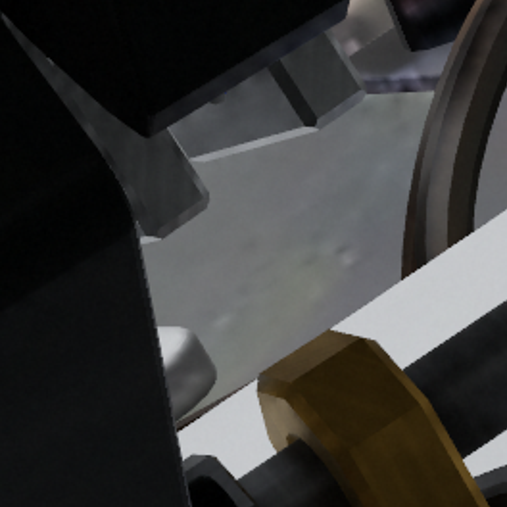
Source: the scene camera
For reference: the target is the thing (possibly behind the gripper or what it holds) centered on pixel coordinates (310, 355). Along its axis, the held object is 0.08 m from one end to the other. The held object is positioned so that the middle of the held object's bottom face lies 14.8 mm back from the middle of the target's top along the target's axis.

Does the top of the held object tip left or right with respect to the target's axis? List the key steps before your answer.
Leading end at (204, 184)
10 mm back along its center line: (127, 66)
If it were straight, that would be at (132, 64)
The difference has a component of 5.1 px left
At about 14.18 px/mm, that's 5.1 / 14.18 = 0.4 mm
Its top leans asin(0.4 / 10) = 2° that way, so its leading end points right
Final answer: Left

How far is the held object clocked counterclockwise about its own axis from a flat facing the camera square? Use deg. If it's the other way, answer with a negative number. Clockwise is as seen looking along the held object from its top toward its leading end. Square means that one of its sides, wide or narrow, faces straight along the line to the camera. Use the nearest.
19

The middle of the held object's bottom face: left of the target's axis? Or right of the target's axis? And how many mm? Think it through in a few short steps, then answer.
Leading end at (204, 184), target at (310, 355)
Gap along the axis ≈ 14.8 mm
Pushed straight on, it lands at (308, 357)
Its miss has a component of 2.2 px left
Scale that way ≈ 13.87 px/mm
Offset = 2.2 / 13.87 = 0.2 mm
Final answer: Left, 0.2 mm
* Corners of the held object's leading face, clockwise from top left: (41, 272), (248, 129), (376, 92), (156, 245)
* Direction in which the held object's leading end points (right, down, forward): [0.51, 0.83, 0.23]
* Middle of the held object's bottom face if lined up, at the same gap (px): (206, 182)
